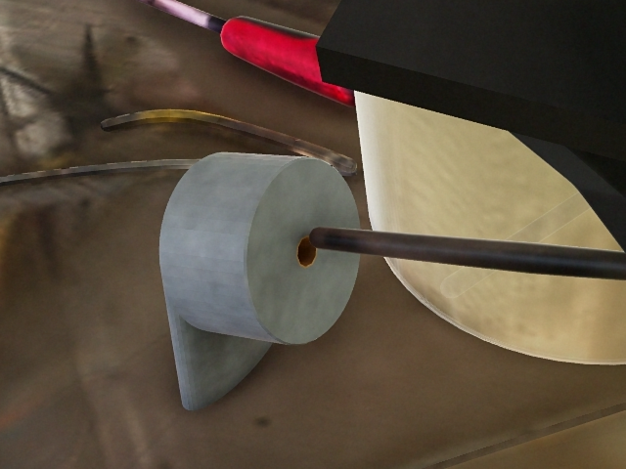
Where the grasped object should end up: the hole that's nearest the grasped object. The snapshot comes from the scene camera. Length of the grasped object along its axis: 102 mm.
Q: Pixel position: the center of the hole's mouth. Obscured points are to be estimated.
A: x=306, y=251

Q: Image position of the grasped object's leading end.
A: x=311, y=237

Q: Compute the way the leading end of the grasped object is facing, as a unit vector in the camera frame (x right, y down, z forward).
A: [-0.78, -0.07, 0.62]

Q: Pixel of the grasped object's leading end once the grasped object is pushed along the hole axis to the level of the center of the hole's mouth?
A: x=307, y=236

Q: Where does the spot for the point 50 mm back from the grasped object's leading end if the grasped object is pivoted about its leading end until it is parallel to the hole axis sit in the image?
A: x=514, y=258

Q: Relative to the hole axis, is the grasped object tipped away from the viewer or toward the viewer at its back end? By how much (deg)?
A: Toward, 1.1°

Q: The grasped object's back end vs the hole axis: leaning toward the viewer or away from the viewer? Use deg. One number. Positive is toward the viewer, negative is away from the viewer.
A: 1.1

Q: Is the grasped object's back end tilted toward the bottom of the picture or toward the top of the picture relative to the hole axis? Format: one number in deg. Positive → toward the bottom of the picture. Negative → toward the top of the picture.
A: -0.7

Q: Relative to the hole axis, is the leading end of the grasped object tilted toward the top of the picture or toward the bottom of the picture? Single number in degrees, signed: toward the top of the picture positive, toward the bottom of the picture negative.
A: -0.7
